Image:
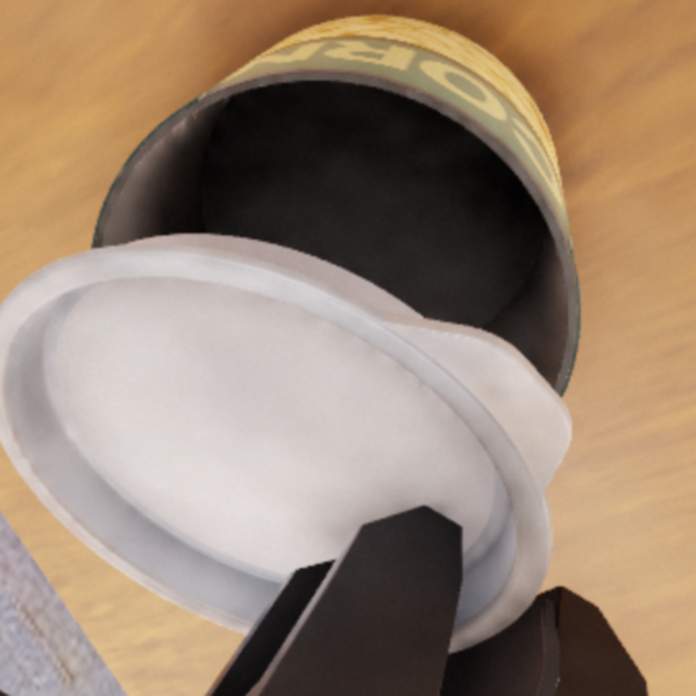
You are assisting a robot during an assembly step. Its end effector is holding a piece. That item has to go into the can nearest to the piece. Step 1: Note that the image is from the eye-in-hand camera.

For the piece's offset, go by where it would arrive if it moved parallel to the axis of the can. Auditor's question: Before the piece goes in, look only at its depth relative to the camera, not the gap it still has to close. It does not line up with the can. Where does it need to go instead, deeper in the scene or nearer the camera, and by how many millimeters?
Nearer the camera, 8 mm

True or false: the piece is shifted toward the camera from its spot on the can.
False

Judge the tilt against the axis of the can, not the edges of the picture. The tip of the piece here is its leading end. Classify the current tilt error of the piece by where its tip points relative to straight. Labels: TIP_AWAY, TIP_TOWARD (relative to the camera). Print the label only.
TIP_TOWARD
